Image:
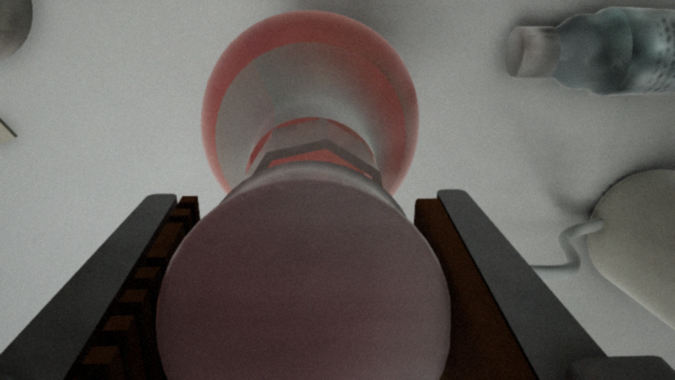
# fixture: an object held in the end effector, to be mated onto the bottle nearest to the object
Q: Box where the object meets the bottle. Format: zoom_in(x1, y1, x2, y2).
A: zoom_in(50, 0, 430, 380)
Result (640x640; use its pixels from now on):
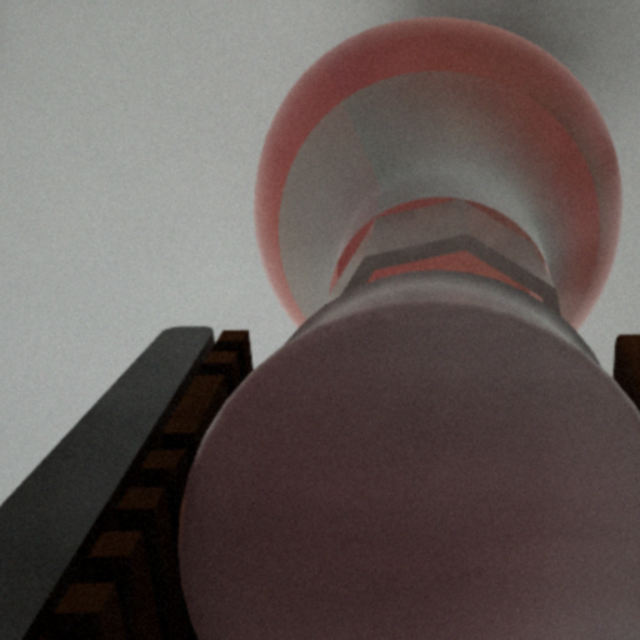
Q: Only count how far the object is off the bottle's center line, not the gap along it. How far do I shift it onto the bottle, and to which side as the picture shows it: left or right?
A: 0.9 mm to the right
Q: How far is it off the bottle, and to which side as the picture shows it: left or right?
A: 0.9 mm to the left
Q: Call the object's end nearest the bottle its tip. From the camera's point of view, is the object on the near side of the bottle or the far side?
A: The far side.
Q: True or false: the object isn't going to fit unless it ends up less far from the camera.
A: True
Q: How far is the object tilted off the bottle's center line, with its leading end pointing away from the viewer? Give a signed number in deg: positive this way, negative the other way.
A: 12
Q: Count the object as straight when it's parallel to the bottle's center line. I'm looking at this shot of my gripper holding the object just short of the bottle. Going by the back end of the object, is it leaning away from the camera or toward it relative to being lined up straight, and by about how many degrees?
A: Toward the camera, 12°
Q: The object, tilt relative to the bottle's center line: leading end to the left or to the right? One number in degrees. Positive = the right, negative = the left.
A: 1
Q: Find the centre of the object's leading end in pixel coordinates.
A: (436, 459)
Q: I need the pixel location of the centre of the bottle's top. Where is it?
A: (444, 362)
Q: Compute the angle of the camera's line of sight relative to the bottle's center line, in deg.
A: 20 degrees
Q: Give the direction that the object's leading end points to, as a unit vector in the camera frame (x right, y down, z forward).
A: [-0.04, -0.09, 1.00]
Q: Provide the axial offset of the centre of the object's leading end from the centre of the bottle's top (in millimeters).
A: 9.8 mm
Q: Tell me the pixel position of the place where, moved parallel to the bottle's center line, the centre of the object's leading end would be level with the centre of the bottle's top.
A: (436, 412)
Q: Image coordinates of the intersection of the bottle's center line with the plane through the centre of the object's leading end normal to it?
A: (446, 403)
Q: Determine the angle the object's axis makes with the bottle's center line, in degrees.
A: 12 degrees
